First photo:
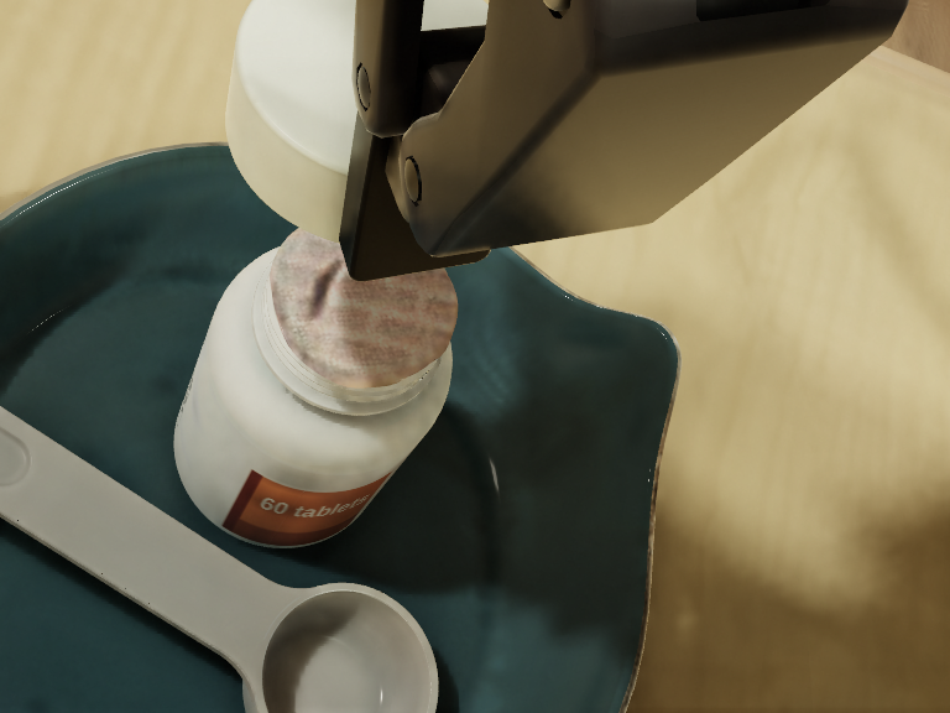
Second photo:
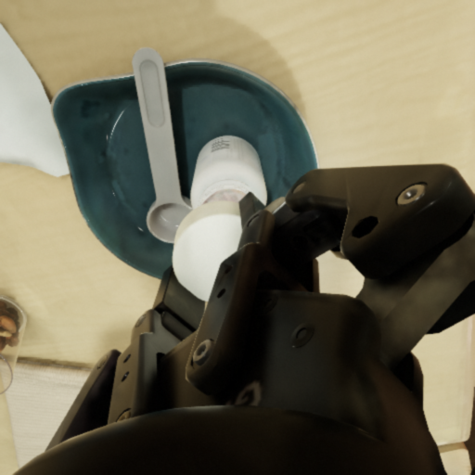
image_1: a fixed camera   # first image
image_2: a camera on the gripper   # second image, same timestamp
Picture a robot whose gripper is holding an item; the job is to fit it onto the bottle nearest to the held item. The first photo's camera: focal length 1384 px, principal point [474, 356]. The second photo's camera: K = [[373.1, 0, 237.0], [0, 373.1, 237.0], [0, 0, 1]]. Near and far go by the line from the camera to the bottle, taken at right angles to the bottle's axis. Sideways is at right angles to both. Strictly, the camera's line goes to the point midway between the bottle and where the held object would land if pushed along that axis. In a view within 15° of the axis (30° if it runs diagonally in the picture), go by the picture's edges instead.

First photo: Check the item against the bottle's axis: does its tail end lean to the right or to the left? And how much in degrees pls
7° left

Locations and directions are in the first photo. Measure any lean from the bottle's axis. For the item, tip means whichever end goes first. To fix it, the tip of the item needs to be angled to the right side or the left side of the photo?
It needs to be angled to the left side.

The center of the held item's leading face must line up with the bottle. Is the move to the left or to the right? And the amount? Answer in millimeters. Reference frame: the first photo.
12.6 mm right

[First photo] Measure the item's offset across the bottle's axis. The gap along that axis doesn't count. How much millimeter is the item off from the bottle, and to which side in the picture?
12.6 mm to the left

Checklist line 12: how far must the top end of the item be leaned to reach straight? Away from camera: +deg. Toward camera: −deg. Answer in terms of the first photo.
-4°

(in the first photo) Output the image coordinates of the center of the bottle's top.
[367, 297]

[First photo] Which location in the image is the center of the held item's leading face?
[367, 133]

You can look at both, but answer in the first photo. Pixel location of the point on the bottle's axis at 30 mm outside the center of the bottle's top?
[410, 220]

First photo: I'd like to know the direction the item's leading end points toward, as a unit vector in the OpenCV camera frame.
[-0.23, 0.50, 0.84]

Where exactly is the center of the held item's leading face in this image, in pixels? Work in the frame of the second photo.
[221, 245]

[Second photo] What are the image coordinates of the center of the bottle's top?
[229, 218]

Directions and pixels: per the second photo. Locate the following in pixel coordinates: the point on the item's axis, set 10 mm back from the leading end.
[222, 254]

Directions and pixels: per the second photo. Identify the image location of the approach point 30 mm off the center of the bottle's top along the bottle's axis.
[229, 244]

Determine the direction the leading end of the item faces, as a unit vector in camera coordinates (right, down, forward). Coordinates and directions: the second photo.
[-0.08, -0.41, 0.91]

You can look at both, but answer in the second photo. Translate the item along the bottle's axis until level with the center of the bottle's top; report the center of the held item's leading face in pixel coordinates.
[222, 199]

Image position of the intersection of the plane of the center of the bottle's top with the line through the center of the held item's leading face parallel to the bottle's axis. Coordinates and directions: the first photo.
[302, 275]

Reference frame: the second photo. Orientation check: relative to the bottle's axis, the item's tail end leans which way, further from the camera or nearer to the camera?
Nearer

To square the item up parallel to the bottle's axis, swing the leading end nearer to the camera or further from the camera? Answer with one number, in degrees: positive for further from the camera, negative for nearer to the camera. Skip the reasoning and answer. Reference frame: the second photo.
-7

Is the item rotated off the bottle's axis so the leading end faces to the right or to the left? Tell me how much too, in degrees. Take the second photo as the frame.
3° left

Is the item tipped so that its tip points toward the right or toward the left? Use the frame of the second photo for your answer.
Its tip points toward the left.
